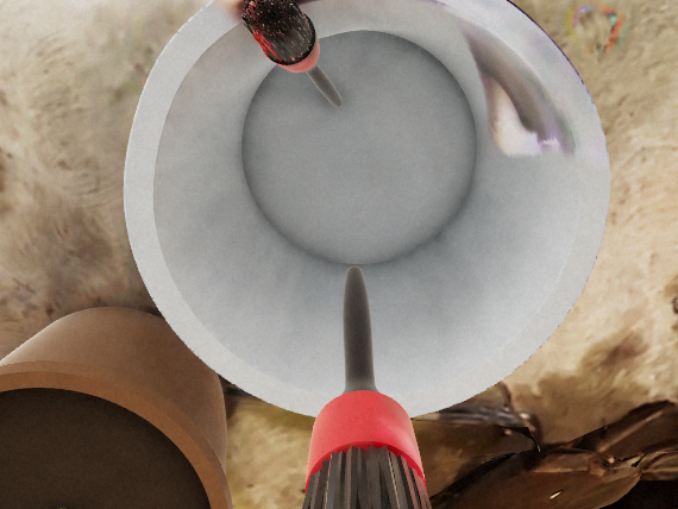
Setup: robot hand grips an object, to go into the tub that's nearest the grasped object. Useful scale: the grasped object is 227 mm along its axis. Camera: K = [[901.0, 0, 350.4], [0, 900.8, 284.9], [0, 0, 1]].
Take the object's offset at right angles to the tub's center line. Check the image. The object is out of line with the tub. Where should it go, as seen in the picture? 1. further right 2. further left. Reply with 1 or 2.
1
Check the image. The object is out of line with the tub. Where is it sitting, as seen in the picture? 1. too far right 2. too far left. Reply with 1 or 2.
2
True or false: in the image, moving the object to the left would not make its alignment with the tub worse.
False
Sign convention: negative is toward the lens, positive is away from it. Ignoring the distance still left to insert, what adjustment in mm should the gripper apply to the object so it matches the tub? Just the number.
-20.7
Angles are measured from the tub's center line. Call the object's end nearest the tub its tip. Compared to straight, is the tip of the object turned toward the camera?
Yes
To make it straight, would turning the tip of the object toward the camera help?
No
